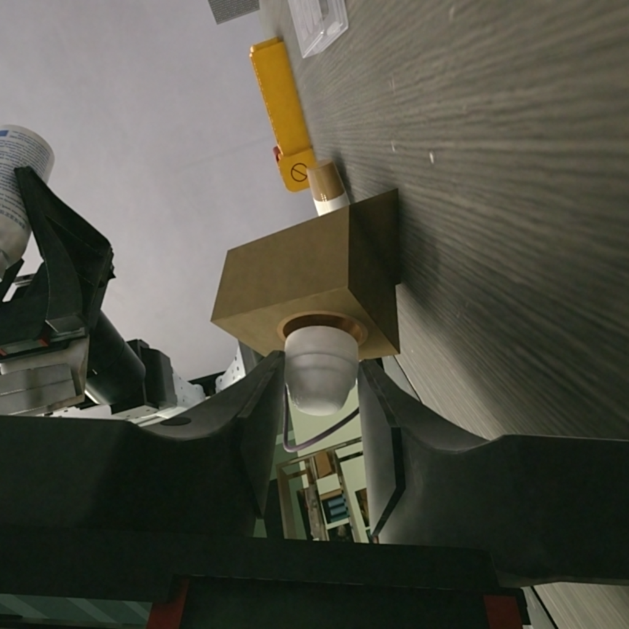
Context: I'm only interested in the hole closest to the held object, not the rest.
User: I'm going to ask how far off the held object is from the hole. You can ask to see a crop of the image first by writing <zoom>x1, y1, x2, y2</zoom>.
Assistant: <zoom>260, 290, 410, 440</zoom>
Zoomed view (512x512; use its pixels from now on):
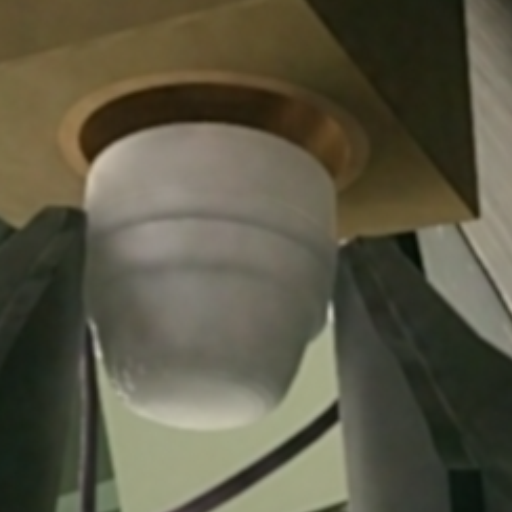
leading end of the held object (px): (210, 193)
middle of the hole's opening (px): (213, 151)
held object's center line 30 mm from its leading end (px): (197, 404)
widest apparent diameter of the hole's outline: 272 px
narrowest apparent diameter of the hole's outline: 125 px
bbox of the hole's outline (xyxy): [77, 82, 349, 208]
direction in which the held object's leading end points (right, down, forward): [0.07, -0.79, 0.60]
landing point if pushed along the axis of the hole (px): (212, 162)

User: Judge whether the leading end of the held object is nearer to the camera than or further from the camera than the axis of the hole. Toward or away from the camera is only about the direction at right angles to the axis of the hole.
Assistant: further

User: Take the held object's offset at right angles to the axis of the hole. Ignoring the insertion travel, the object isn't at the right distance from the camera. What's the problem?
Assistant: It's too far from the camera.

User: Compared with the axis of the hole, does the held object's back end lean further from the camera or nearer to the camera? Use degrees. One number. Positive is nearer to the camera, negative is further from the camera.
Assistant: 7

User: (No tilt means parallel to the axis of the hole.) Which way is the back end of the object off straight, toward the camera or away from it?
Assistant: Toward the camera, by 7°.

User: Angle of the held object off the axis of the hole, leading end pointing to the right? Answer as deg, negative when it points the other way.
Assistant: 0
